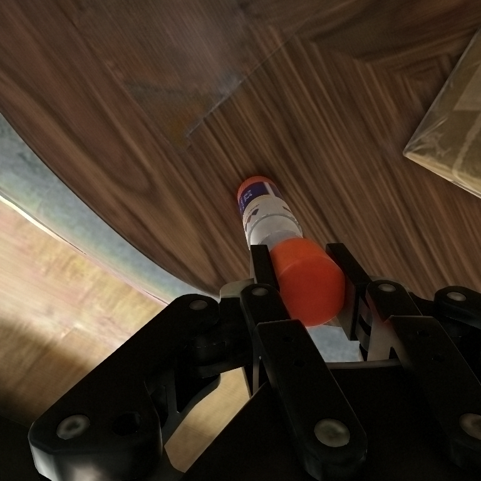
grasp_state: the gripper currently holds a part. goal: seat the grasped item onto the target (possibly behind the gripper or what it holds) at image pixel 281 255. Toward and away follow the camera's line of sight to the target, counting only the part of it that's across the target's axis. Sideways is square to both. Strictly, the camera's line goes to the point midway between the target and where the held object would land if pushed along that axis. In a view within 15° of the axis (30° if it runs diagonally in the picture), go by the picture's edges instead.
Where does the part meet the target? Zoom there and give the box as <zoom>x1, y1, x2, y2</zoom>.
<zoom>220, 190, 360, 330</zoom>
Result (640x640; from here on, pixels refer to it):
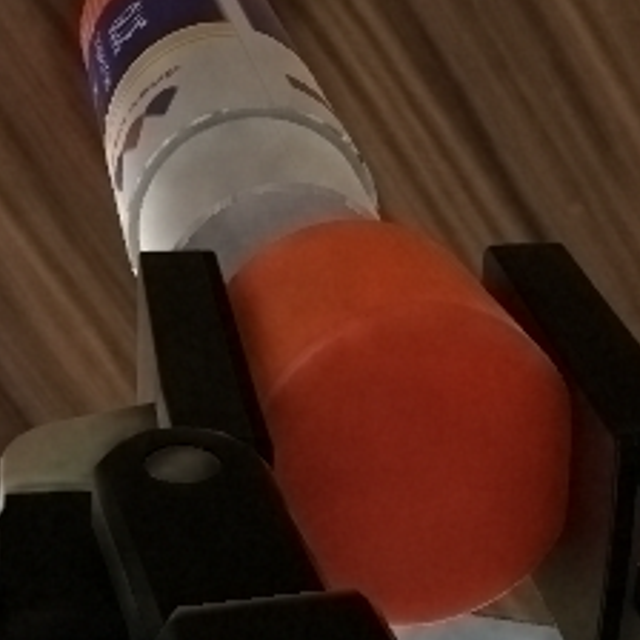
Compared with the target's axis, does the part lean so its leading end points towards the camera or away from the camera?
away
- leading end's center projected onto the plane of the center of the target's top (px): [318, 301]
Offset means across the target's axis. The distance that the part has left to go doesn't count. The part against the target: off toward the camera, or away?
away
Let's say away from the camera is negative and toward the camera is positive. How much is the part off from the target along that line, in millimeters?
-1.7 mm
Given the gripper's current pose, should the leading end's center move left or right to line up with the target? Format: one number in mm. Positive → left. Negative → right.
3.1
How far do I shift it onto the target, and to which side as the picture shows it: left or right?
3.1 mm to the left
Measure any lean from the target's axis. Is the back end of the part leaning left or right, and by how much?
Right, 3°
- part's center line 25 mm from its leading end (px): [413, 470]
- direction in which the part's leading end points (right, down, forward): [-0.08, -0.25, 0.96]
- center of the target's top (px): [281, 299]
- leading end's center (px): [346, 364]
